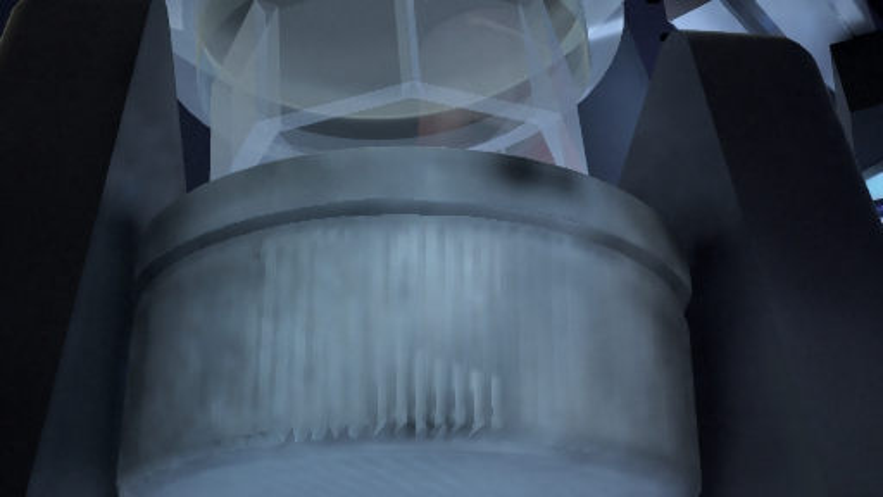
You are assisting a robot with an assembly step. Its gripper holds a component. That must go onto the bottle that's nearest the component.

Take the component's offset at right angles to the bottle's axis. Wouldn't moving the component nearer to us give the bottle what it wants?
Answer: No

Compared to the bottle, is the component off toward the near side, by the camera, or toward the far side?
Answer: Toward the near side, 6.2 mm.

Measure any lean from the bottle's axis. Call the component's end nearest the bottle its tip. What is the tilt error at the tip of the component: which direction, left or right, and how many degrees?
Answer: Right, 4°

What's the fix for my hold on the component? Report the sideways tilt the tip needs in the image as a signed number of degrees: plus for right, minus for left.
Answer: -4°

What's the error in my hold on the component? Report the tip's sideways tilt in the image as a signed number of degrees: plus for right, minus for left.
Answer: 4°
